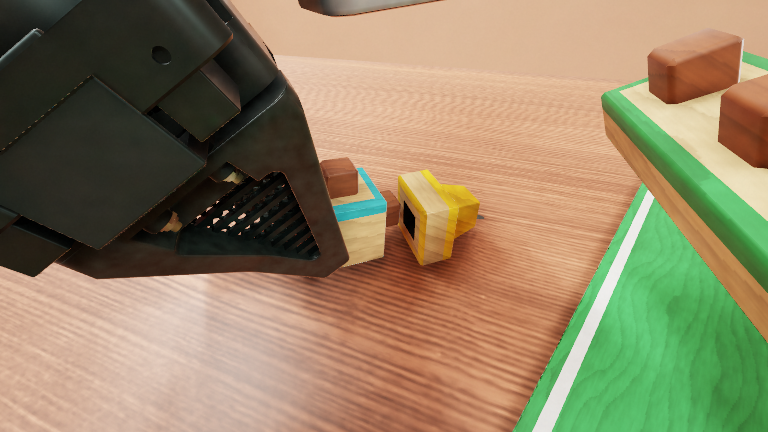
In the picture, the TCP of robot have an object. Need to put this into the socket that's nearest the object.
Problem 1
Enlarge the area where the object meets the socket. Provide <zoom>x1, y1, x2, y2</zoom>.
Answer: <zoom>320, 140, 450, 270</zoom>
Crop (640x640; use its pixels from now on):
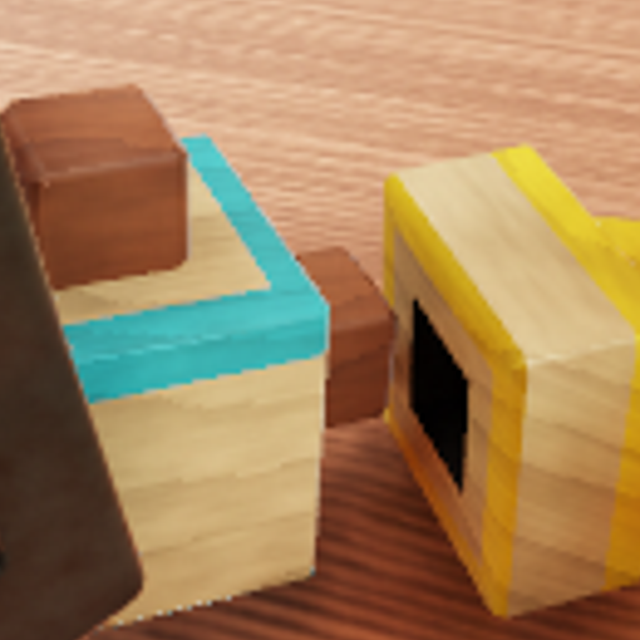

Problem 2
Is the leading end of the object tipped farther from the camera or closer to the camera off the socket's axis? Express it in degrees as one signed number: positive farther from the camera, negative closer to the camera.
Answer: 5

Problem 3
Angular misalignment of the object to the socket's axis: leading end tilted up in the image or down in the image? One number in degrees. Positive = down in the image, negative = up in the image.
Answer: 1

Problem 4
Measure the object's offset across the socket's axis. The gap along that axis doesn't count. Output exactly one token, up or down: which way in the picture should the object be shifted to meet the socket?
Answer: down

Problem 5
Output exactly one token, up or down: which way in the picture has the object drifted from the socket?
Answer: up

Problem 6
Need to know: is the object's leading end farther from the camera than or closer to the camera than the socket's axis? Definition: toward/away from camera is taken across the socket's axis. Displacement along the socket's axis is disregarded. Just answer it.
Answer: farther
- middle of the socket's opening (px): (437,395)
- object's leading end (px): (371,329)
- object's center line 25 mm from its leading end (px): (123,378)
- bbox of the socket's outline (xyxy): [408, 292, 469, 499]
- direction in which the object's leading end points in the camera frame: [0.93, -0.19, 0.32]
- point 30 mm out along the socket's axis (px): (124,468)
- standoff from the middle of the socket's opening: 2.9 mm
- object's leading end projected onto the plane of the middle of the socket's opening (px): (399,323)
